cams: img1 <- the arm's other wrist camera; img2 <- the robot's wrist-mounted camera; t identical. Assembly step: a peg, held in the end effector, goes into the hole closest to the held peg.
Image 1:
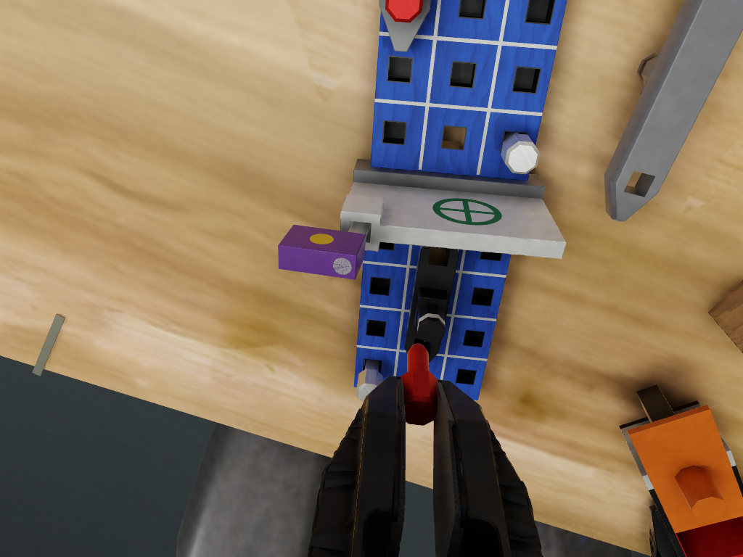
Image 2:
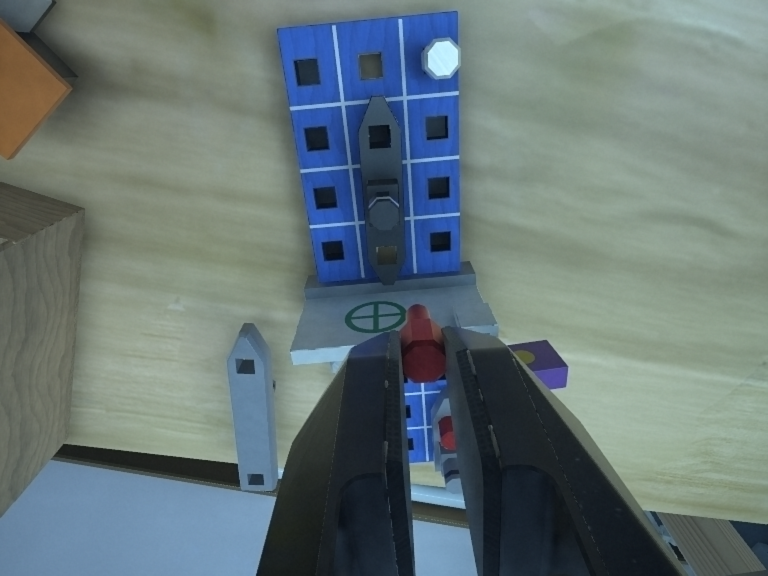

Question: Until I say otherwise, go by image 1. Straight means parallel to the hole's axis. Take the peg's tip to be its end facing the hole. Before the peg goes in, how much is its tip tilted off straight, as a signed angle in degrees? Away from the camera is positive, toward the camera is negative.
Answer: -3.8°
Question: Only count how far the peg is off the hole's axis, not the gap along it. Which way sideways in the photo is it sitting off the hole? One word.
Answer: left
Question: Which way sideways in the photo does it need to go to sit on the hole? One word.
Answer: right
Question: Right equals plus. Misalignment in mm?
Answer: -8 mm
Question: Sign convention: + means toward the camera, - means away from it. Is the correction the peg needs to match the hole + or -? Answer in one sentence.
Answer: The correction is +.
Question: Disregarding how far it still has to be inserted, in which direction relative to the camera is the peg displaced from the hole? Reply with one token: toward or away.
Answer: away
